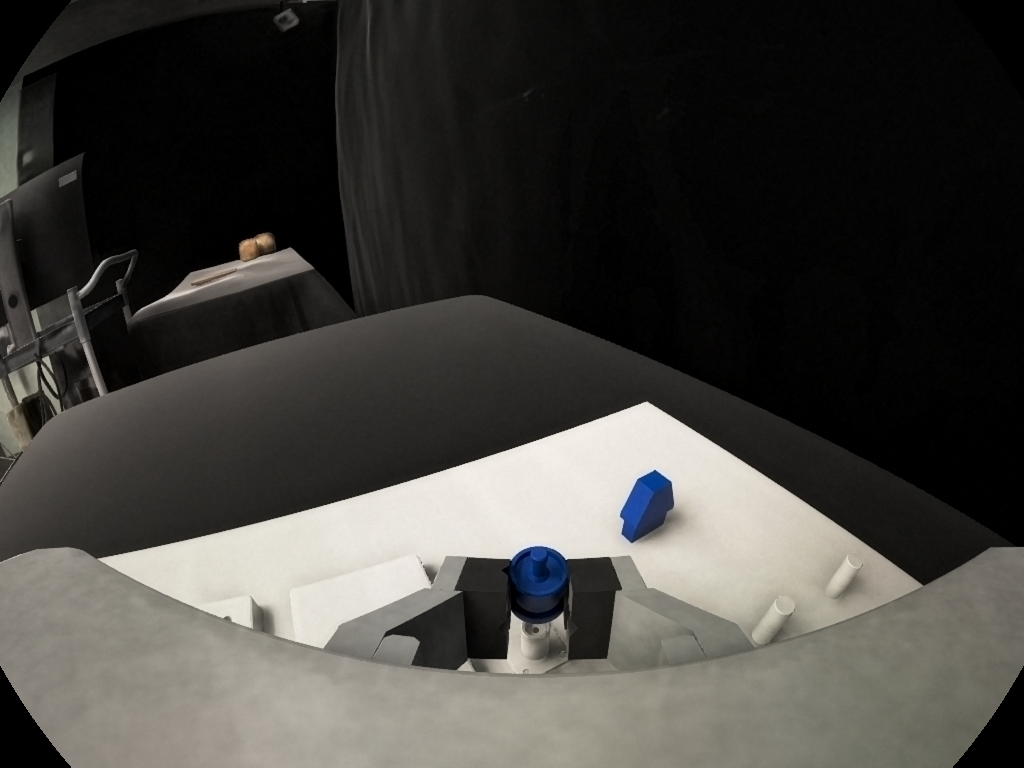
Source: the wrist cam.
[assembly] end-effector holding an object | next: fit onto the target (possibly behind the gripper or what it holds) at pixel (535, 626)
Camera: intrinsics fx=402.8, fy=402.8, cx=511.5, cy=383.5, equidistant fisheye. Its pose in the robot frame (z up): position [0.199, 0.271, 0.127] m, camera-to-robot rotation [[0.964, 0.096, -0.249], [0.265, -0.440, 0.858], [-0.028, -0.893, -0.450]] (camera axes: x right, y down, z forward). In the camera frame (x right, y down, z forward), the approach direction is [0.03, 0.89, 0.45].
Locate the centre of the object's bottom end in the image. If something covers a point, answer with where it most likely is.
(537, 598)

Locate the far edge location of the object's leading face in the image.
(538, 574)

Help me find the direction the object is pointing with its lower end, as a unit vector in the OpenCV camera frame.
[0.03, 0.84, 0.55]

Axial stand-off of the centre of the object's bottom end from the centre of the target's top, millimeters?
18 mm

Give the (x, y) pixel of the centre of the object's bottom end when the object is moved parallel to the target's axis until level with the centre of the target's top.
(536, 631)

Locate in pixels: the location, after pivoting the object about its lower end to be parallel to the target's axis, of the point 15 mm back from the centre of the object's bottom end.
(538, 562)

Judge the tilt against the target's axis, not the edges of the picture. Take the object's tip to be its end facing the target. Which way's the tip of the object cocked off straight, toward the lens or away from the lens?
Away

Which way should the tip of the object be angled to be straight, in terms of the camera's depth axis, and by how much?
Toward the camera, 6°

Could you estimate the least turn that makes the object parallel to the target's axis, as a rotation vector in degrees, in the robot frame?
[-6, -2, 0]

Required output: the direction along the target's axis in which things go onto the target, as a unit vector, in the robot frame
[0.00, 0.00, -1.00]

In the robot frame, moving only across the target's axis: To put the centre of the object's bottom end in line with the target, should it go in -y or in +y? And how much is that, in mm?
2 mm +y

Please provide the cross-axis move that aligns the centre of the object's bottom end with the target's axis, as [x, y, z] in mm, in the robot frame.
[-0.6, 1.7, 0.0]

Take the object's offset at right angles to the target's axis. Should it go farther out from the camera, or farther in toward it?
Farther out from the camera, 2 mm.

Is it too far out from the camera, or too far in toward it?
Too far in toward the camera, 2 mm.

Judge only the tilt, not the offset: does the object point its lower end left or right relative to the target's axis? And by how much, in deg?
0 degrees

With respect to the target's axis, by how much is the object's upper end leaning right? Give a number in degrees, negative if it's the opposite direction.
0

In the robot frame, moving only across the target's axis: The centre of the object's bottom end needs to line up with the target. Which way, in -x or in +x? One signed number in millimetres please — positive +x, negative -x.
-1
